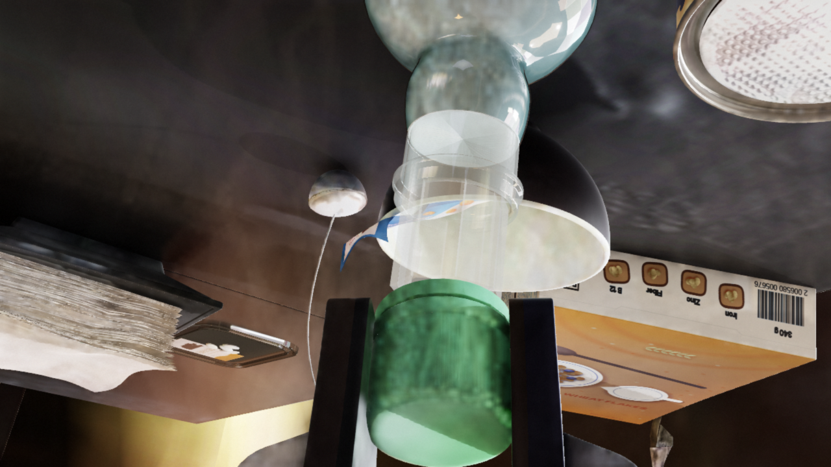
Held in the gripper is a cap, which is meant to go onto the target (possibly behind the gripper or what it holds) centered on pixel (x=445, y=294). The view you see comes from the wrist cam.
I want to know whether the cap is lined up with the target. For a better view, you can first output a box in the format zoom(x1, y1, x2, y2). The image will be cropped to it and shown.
zoom(250, 187, 530, 467)
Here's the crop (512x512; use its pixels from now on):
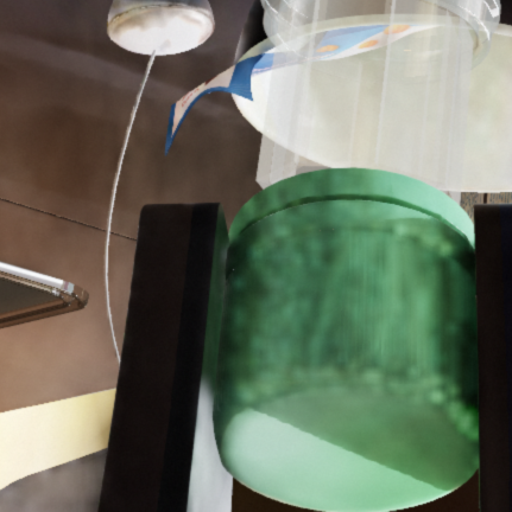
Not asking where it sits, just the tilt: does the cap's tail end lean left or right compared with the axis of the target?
right
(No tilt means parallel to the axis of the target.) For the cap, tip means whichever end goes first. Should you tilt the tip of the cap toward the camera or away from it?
toward
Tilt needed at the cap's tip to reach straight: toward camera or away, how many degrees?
Toward, 20.2°
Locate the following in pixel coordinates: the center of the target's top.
(357, 196)
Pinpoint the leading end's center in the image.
(352, 246)
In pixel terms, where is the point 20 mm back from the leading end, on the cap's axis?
(348, 426)
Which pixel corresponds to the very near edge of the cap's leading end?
(358, 166)
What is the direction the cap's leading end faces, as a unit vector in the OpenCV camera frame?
[0.04, -0.72, 0.69]
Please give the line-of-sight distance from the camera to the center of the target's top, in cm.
14.3 cm
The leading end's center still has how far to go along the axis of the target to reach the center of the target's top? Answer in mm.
5.1 mm
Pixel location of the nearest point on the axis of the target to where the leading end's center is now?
(352, 245)
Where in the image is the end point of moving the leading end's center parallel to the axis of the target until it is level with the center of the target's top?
(358, 198)
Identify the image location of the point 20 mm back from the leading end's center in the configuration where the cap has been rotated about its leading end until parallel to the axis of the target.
(329, 451)
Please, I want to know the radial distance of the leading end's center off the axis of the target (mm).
0.5 mm
